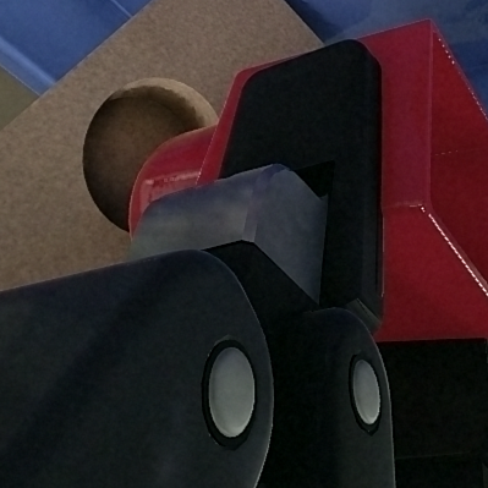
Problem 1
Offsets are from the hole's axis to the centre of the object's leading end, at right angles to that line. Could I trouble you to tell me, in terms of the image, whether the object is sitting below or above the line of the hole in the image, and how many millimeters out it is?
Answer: Below, 11.5 mm
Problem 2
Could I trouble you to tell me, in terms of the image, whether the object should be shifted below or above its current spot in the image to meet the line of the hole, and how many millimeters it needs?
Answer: Above, 11.5 mm
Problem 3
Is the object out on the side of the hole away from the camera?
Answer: No
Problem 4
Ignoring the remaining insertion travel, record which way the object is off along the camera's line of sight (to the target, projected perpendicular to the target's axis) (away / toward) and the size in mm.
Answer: Toward, 6.9 mm
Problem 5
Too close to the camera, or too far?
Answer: Too close.
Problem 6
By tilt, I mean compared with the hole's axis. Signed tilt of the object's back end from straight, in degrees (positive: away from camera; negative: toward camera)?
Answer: +22°
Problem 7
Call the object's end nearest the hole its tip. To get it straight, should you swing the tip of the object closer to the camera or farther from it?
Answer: farther
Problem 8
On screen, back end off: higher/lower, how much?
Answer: Lower, 9°
